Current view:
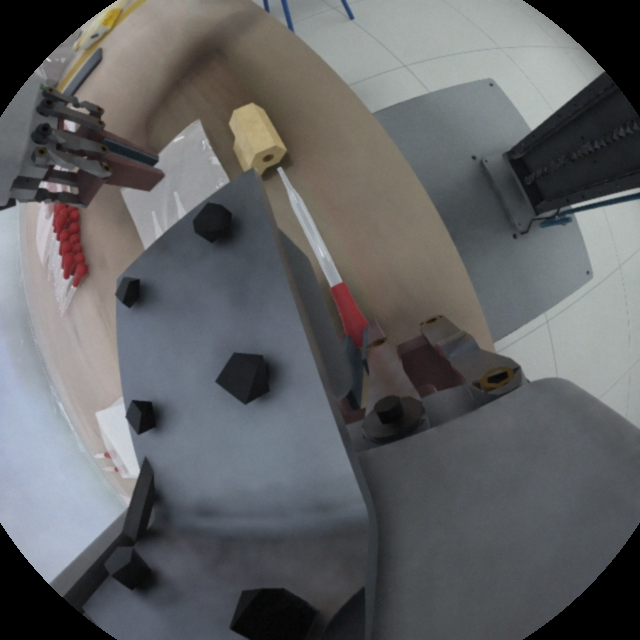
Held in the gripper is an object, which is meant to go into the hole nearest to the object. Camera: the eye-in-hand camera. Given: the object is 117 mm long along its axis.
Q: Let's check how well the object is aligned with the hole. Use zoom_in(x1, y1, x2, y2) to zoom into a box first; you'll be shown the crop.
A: zoom_in(220, 130, 320, 230)
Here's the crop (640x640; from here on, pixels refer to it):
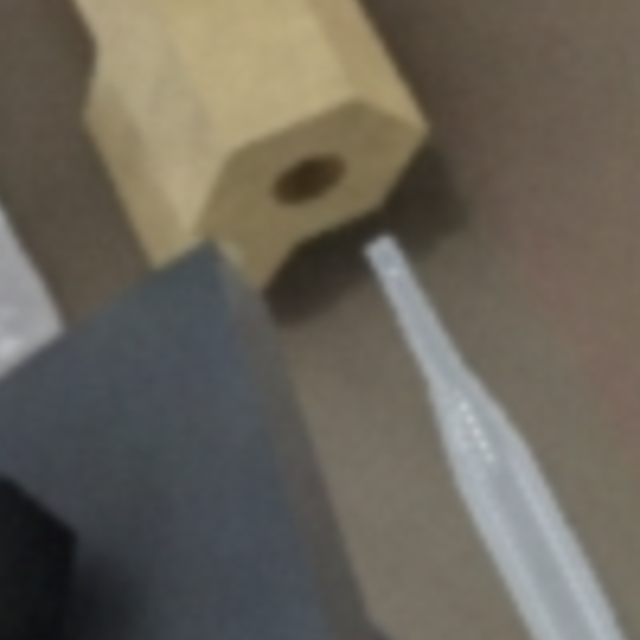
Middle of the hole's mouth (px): x=308, y=180
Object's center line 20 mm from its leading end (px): x=466, y=415
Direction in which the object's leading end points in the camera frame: [-0.43, -0.90, -0.11]
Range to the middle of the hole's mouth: 17.0 cm
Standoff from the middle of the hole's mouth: 10 mm
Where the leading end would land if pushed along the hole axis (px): x=338, y=167
